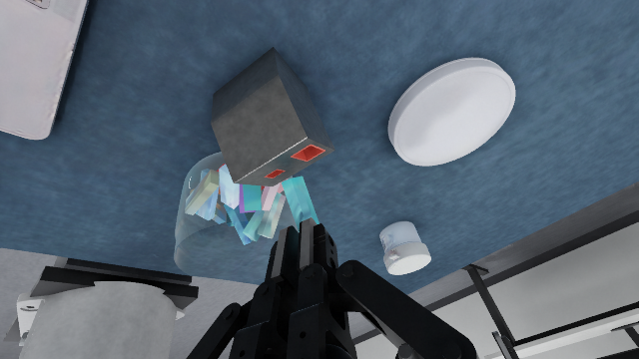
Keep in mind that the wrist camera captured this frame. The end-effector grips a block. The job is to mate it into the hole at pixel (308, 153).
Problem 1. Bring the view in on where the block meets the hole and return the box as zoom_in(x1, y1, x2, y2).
zoom_in(220, 100, 360, 240)
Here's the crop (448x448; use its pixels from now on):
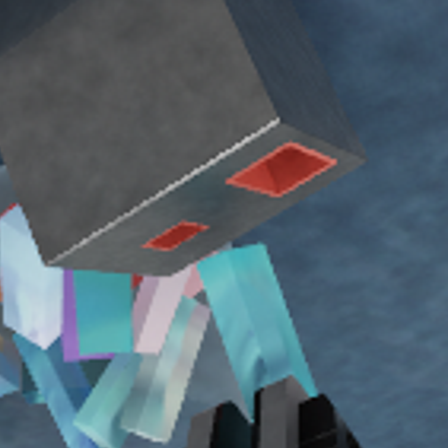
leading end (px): [230, 252]
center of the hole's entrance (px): [283, 171]
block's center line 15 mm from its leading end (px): [256, 325]
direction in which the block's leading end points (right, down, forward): [-0.34, -0.94, 0.05]
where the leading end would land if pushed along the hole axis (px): [214, 216]

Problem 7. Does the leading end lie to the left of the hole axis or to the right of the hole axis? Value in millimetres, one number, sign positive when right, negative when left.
-15.6

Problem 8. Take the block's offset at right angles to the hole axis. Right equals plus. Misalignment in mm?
-15.6 mm

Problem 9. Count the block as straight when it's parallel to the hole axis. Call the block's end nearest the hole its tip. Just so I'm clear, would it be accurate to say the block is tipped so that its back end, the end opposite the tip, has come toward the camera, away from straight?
No

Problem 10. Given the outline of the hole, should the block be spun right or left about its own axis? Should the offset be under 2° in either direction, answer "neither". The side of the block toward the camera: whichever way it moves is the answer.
right

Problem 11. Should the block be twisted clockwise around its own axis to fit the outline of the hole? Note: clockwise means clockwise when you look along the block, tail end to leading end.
yes

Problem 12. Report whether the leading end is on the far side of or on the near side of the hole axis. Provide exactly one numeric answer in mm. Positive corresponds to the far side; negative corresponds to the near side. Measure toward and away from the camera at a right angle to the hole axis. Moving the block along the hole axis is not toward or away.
+8.3

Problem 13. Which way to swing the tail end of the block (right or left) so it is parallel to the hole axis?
right
